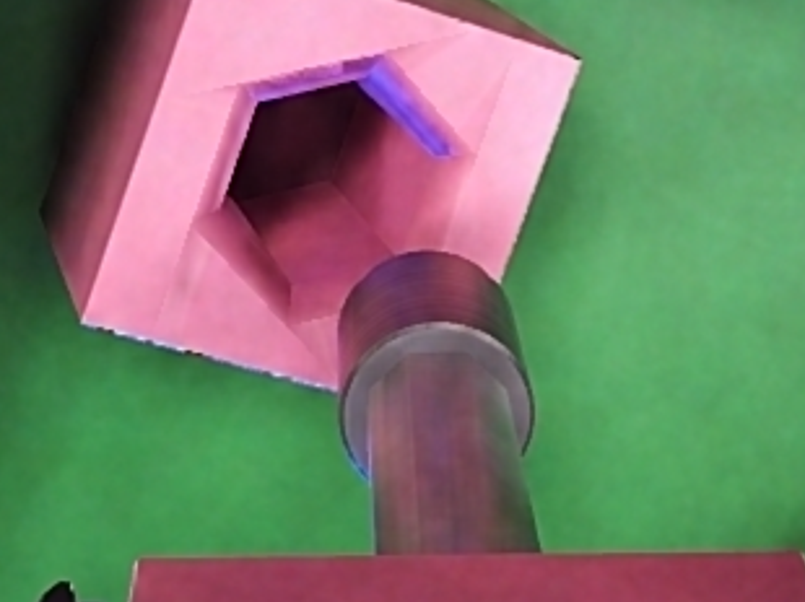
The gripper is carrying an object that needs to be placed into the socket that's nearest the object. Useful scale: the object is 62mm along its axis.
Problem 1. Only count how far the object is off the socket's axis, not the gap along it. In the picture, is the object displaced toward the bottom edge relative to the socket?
Yes
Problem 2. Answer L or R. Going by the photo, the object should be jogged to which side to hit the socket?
L
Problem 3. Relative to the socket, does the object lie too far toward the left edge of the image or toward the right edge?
It lies too far toward the right edge.
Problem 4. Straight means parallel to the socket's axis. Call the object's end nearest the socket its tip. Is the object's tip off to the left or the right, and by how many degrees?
The right, 12.5°
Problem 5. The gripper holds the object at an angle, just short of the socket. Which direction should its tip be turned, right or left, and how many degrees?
Left, 12.5 degrees
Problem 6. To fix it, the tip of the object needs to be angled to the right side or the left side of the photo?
It needs to be angled to the left side.
